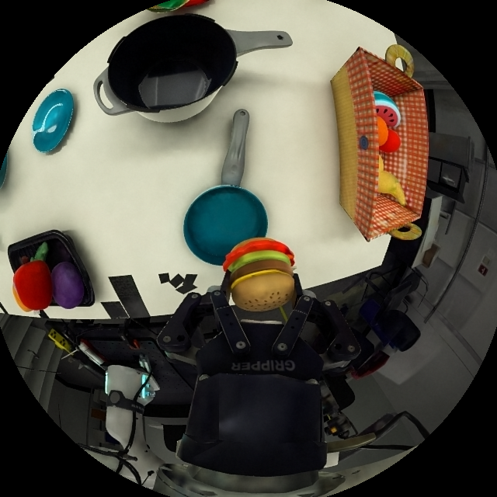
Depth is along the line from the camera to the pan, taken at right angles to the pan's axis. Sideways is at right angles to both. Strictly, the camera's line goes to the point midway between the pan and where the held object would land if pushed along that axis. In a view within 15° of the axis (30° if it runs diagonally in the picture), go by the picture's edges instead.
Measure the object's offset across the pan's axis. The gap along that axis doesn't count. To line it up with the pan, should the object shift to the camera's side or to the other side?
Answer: the camera's side
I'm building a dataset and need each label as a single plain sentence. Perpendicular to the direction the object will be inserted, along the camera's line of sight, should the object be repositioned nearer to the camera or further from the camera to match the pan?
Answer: It should be repositioned nearer to the camera.
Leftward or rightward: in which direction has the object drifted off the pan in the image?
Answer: Rightward
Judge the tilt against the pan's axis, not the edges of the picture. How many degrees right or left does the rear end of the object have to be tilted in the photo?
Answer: 14° right.
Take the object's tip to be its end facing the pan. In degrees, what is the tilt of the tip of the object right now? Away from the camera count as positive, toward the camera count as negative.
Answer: -21°
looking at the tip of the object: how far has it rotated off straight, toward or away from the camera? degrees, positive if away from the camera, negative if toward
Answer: -21°
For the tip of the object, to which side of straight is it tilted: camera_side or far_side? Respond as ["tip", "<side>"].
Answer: ["tip", "camera_side"]
